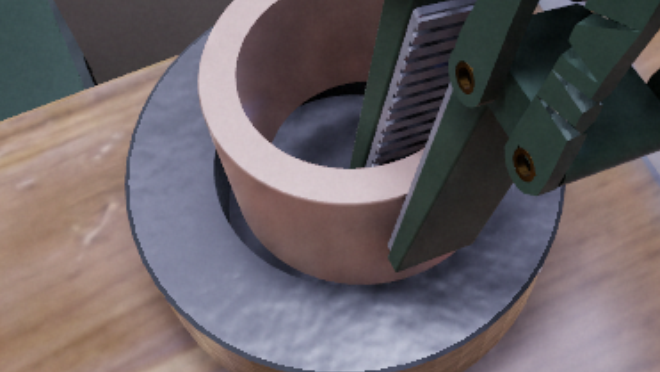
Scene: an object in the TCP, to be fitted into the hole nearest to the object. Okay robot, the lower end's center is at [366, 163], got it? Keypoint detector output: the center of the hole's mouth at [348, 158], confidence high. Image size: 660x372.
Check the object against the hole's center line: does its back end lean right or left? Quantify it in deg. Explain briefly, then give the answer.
Lower end at [366, 163]
50 mm back along its center line: [354, 65]
If it were straight, that would be at [363, 73]
The difference has a component of 7.7 px left
At about 3.98 px/mm, that's 7.7 / 3.98 = 1.9 mm
Its back end leans asin(1.9 / 50) = 2° that way, so its lower end points right
=> Left, 2°
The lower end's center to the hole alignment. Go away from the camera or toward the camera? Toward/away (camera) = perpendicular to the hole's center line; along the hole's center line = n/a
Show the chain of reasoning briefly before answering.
Lower end at [366, 163], hole at [348, 158]
Gap along the axis ≈ 4.9 mm
Pushed straight in, it lands at [367, 170]
Its miss has a component of 12.8 px toward the camera
Scale that way ≈ 2.91 px/mm
Offset = 12.8 / 2.91 = 4.4 mm
=> Away
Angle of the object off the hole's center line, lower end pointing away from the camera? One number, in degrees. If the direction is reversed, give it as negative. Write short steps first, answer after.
If it were straight, the object would be seen about 27° from end-on
It's seen about 30° from end-on
Its back end leans 30 - 27 = 3° away from the camera, so its lower end points toward the camera
=> -3
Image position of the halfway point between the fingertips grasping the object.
[412, 205]
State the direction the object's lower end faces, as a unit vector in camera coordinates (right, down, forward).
[-0.01, 0.50, 0.87]
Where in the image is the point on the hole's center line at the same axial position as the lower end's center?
[348, 151]
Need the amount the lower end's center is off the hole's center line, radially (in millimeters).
6.9 mm
